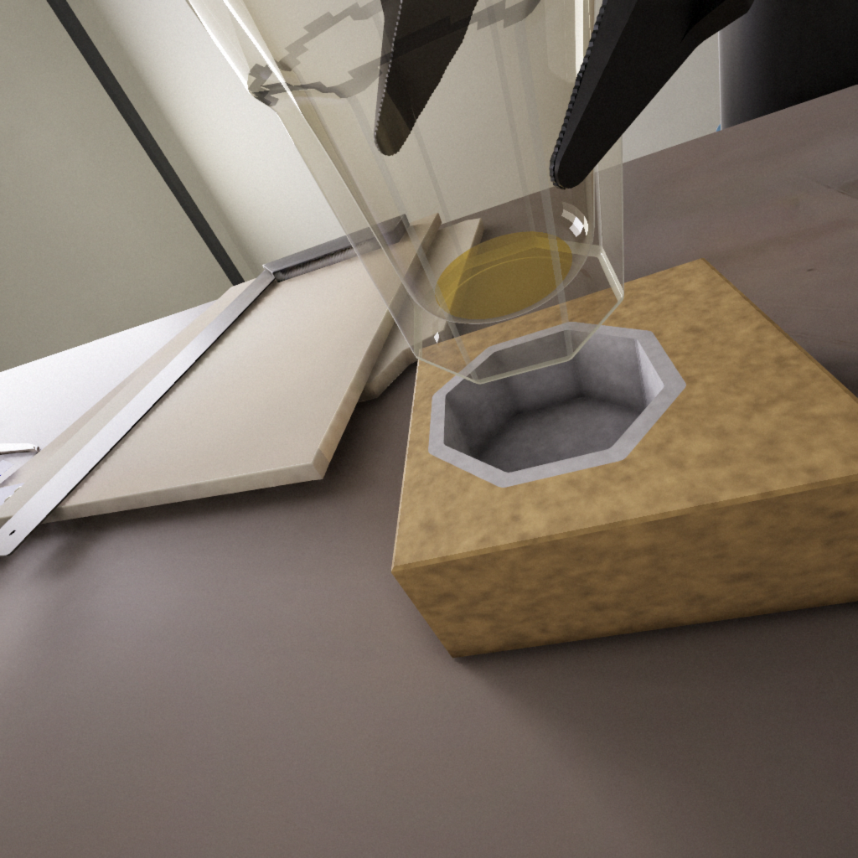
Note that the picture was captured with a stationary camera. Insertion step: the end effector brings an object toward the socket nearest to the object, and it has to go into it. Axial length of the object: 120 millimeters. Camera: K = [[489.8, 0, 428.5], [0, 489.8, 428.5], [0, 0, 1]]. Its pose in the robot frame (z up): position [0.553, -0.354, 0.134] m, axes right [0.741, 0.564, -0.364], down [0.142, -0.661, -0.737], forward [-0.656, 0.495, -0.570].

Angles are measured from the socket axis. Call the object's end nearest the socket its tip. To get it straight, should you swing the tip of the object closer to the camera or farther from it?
closer
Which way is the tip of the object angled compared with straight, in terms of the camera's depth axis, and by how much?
Away from the camera, 11°
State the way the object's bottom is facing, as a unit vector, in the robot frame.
[-0.13, 0.14, -0.98]
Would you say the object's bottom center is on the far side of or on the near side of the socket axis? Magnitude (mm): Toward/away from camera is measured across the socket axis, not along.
12.4 mm to the far side
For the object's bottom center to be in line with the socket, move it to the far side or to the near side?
Near side
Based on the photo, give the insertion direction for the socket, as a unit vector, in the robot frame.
[0.00, 0.00, -1.00]
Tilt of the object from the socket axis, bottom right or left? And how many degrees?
1° left
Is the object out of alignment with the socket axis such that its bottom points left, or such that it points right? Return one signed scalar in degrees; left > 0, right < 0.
+1
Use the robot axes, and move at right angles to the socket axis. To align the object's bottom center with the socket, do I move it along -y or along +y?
-y
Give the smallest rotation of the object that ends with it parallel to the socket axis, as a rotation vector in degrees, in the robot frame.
[-8, -7, 0]
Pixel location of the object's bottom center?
[510, 307]
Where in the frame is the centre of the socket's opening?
[541, 391]
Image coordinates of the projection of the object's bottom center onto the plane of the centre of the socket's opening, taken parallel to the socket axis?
[529, 371]
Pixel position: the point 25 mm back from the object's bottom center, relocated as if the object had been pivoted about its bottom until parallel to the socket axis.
[485, 226]
